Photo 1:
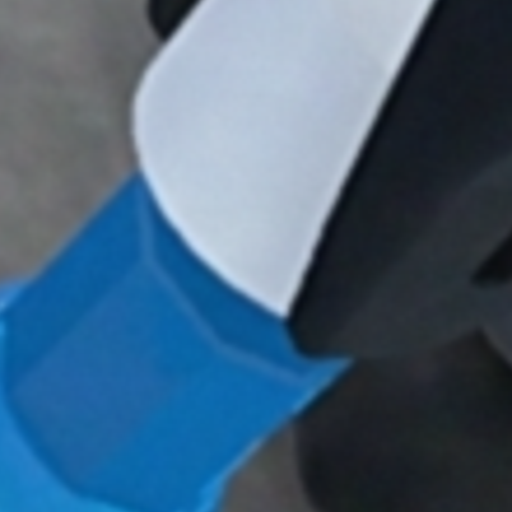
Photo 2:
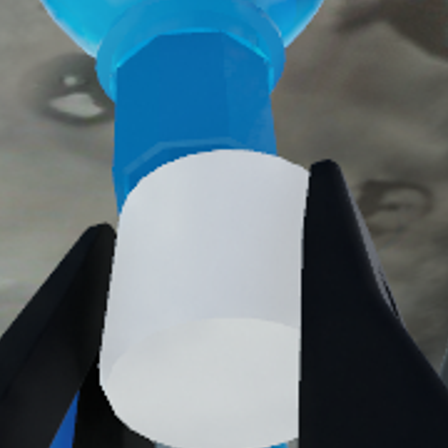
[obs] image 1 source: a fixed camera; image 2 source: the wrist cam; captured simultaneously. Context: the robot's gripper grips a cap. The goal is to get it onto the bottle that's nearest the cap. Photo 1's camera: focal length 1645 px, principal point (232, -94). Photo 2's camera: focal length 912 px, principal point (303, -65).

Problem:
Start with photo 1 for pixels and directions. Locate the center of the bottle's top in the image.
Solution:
(248, 263)

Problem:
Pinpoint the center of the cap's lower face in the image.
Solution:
(286, 178)

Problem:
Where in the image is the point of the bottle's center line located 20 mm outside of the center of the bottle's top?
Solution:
(396, 119)

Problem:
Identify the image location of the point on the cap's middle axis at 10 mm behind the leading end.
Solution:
(350, 107)

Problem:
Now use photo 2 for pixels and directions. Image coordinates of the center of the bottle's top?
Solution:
(197, 190)

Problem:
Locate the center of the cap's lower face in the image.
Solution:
(229, 227)

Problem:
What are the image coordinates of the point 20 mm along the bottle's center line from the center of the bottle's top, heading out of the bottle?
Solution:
(203, 320)

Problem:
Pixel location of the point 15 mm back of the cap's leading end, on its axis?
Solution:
(228, 322)

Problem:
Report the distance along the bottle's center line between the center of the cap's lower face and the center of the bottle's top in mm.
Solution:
6.9 mm

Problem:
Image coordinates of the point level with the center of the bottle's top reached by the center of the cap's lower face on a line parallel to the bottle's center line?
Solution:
(226, 186)

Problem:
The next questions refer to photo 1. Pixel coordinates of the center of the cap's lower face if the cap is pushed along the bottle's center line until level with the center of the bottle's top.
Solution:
(238, 225)

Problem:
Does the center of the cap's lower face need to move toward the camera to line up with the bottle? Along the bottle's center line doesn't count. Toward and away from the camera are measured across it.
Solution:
yes

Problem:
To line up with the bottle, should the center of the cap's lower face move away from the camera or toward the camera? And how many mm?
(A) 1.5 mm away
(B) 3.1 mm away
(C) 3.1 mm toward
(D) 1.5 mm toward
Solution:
C

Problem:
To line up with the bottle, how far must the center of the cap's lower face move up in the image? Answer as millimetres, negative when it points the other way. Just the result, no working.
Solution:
-2.9

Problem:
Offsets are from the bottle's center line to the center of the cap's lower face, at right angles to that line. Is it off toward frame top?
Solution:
Yes

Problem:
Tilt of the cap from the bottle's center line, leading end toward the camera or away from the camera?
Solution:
away

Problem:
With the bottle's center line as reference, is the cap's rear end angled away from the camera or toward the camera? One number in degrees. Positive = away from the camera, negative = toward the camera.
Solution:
-7.4
